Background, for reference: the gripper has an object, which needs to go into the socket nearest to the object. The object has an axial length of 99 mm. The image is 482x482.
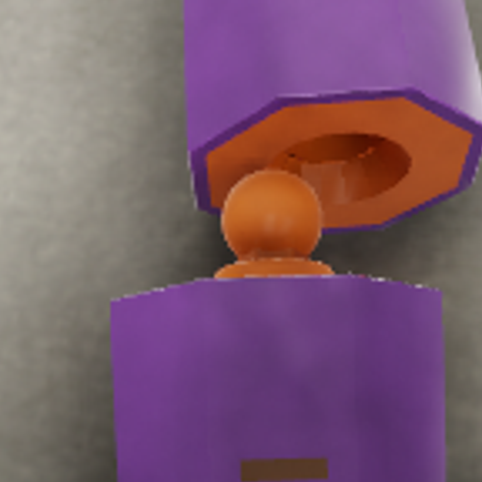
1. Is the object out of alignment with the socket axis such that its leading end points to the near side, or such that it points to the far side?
Near side

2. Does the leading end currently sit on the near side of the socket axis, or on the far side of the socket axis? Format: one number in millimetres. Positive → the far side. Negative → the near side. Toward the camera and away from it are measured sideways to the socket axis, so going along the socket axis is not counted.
-7.8

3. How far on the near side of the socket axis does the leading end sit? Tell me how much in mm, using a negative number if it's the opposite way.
7.8

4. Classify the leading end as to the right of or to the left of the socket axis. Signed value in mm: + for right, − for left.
-7.5

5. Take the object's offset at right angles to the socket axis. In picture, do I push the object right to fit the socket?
Yes

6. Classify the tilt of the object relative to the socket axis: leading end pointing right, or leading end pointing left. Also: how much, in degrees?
4 degrees right

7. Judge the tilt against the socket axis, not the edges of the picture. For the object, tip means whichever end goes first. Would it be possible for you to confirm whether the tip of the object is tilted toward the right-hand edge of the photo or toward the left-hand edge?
It is tilted toward the right-hand edge.

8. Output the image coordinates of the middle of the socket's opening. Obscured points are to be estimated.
(337, 170)

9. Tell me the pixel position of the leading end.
(270, 171)

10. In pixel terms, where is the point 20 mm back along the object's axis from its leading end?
(276, 352)

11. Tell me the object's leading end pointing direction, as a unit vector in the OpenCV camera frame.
[-0.03, -0.99, 0.15]

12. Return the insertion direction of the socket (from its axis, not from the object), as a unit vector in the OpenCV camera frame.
[-0.09, -0.93, 0.35]

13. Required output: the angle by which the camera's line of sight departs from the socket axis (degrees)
63

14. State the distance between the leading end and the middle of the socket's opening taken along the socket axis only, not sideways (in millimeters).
3.3

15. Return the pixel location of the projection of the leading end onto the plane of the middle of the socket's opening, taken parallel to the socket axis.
(267, 145)
